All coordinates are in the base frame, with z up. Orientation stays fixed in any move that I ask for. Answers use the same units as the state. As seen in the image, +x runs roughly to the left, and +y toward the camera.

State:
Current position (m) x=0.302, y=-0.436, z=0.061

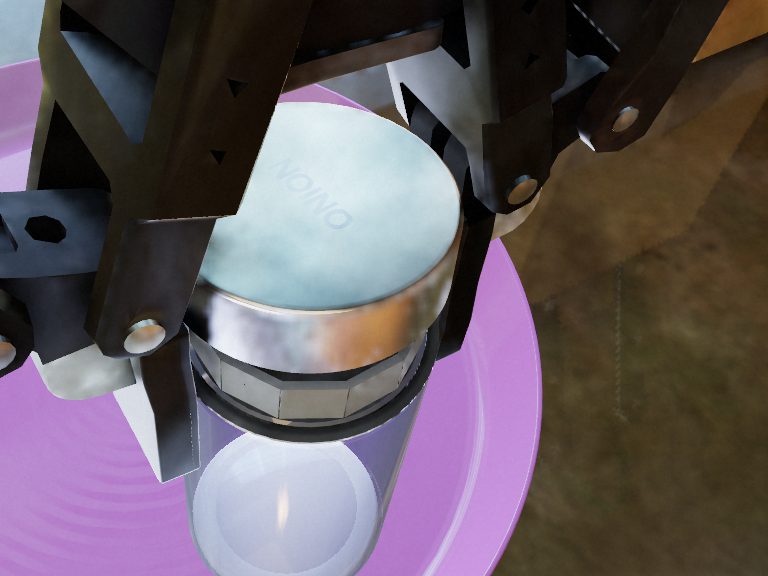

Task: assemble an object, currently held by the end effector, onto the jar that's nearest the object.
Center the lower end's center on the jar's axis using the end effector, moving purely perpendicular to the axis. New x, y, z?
x=0.301, y=-0.435, z=0.061
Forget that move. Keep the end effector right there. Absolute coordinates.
x=0.302, y=-0.436, z=0.061
